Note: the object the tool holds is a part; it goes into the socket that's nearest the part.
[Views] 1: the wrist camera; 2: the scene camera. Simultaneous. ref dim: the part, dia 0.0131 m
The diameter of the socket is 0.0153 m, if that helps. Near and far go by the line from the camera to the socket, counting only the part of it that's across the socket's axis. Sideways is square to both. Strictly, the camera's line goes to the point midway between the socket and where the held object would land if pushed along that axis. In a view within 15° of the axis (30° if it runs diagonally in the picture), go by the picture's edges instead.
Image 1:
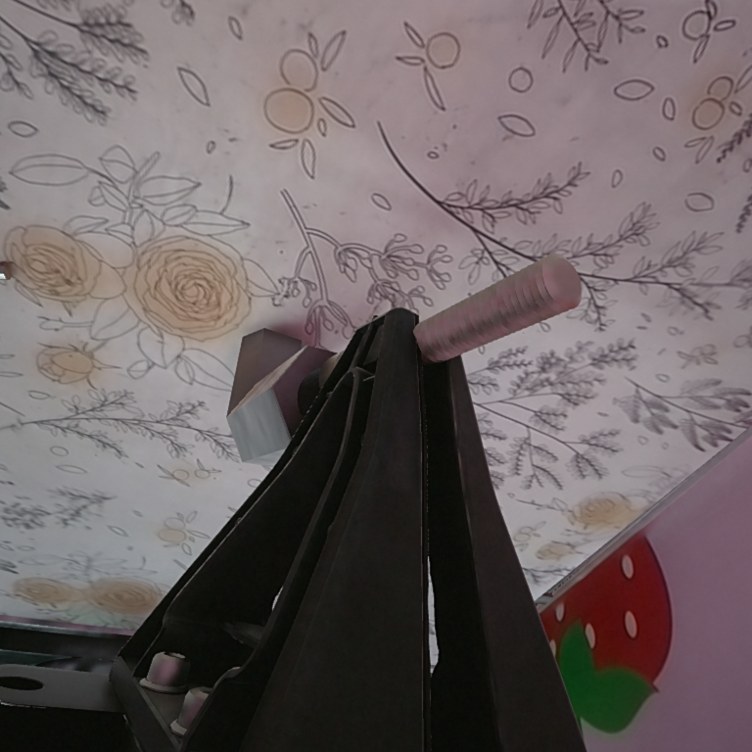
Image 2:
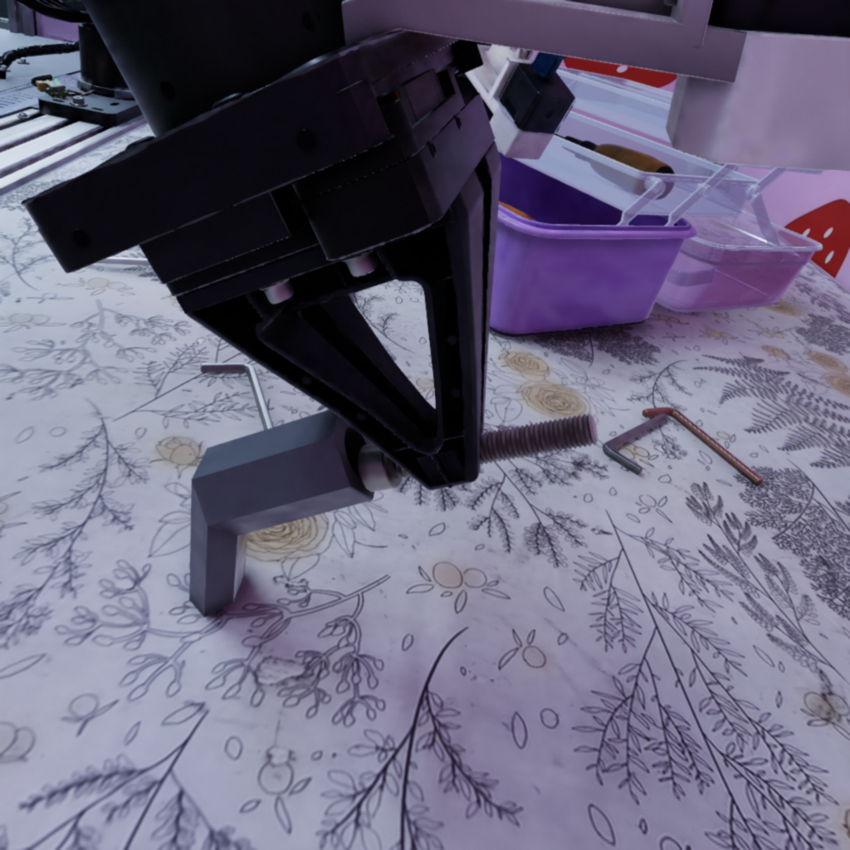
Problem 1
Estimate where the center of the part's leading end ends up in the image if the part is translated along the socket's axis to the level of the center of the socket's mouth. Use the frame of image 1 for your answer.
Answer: [340, 384]
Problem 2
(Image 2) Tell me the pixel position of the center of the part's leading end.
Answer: [367, 468]
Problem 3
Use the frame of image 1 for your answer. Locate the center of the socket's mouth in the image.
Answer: [329, 400]
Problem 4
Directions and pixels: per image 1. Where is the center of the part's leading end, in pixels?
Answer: [342, 383]
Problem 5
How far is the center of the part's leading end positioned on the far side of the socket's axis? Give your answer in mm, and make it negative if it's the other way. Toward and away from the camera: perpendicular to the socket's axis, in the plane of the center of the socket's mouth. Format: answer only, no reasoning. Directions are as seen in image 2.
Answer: 0.6
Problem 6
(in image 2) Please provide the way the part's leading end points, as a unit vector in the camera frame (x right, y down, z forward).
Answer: [-0.92, 0.18, 0.34]
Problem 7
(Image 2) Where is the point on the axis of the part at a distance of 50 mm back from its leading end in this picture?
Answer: [544, 437]
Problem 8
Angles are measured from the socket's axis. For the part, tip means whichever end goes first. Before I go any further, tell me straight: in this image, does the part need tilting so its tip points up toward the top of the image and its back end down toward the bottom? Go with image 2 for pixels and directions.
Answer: No
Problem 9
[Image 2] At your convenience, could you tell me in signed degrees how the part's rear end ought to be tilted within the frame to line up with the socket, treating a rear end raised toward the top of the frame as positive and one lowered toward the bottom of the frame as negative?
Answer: +5°
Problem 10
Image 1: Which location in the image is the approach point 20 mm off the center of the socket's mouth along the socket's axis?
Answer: [368, 382]
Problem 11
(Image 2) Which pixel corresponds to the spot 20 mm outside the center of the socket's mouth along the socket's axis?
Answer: [424, 433]
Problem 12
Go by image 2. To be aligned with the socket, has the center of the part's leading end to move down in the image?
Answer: No
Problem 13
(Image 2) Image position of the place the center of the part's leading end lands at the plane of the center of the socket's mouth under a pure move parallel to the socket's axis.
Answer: [363, 469]
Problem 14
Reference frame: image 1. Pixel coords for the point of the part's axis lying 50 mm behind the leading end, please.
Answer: [499, 310]
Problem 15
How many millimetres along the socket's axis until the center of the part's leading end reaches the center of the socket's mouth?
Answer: 1.1 mm
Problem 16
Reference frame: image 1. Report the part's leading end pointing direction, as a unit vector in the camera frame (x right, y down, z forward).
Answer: [-0.54, 0.24, 0.81]
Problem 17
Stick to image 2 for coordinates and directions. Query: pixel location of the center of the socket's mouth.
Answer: [358, 452]
